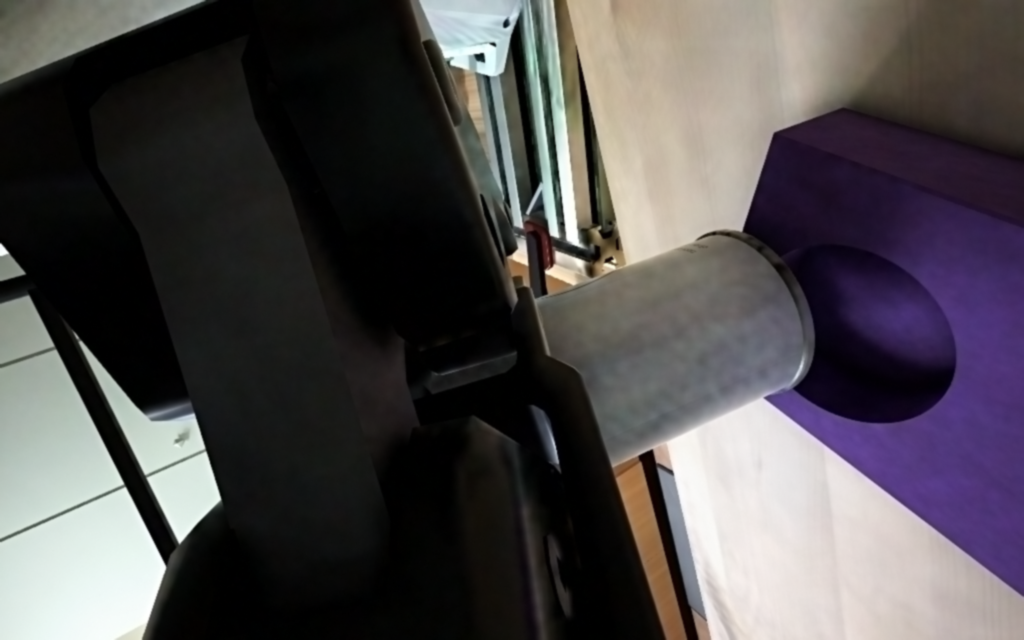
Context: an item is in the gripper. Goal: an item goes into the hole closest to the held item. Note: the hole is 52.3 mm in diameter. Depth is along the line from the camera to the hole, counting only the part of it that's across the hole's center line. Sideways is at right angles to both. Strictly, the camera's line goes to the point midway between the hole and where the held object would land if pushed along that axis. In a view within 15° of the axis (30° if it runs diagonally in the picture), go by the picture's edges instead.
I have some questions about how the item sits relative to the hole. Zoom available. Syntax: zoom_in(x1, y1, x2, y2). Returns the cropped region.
zoom_in(434, 0, 1024, 590)
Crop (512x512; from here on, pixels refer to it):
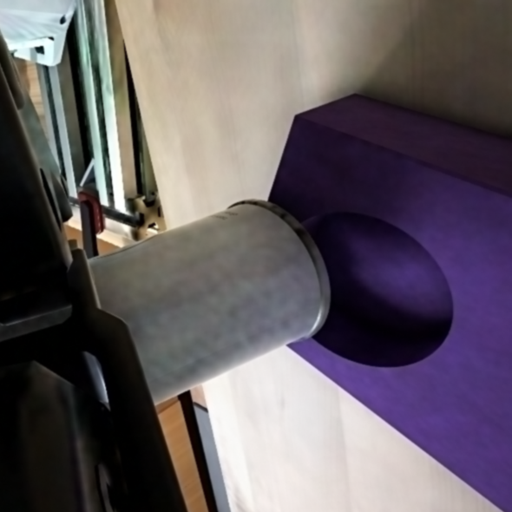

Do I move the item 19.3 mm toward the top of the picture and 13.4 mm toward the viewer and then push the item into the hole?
No. That move goes the wrong way. Swing the item's back end 6.2 deg toward the bottom of the picture and 7.5 deg toward the viewer, pivoting on its leading end. Move the item 19.3 mm toward the bottom of the picture and 13.4 mm toward the viewer. Then push it straight in.

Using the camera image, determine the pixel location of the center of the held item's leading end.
[266, 270]

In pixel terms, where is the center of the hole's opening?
[350, 291]

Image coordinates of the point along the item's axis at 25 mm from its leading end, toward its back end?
[205, 295]

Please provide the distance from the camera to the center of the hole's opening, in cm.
16.2 cm

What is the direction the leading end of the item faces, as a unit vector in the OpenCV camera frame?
[0.91, -0.34, 0.22]

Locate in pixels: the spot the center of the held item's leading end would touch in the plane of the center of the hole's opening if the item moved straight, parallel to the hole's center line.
[284, 260]
